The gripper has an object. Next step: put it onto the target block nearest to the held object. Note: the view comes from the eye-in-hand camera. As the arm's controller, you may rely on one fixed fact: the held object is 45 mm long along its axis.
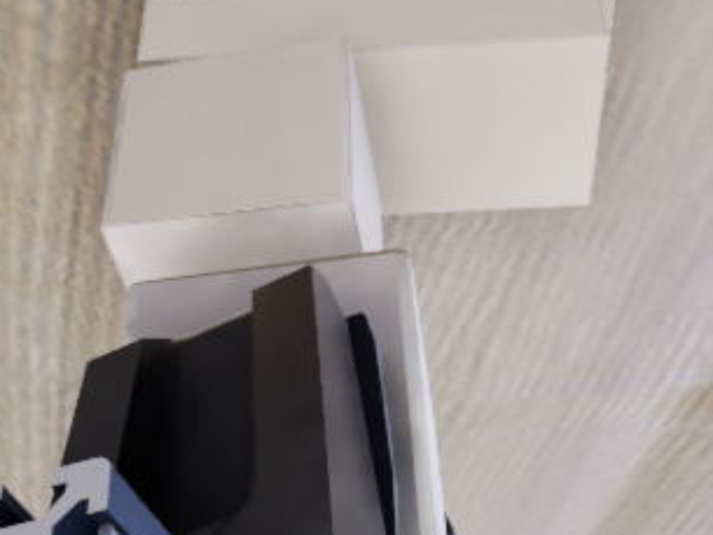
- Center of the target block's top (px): [252, 302]
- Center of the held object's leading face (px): [288, 356]
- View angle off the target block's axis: 48°
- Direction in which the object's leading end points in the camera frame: [-0.03, -0.76, 0.64]
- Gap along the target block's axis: 11.6 mm
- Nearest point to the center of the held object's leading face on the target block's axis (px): [249, 377]
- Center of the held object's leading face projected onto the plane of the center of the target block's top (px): [289, 281]

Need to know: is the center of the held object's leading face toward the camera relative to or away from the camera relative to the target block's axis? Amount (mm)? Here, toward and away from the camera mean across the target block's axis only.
Toward, 3.9 mm

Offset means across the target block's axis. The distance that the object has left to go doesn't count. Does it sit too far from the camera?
No.

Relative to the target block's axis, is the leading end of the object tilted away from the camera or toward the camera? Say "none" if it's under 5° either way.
none

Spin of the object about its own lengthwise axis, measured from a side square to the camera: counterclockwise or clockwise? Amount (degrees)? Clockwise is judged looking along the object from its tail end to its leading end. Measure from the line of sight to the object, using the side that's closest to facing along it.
Counterclockwise, 10°
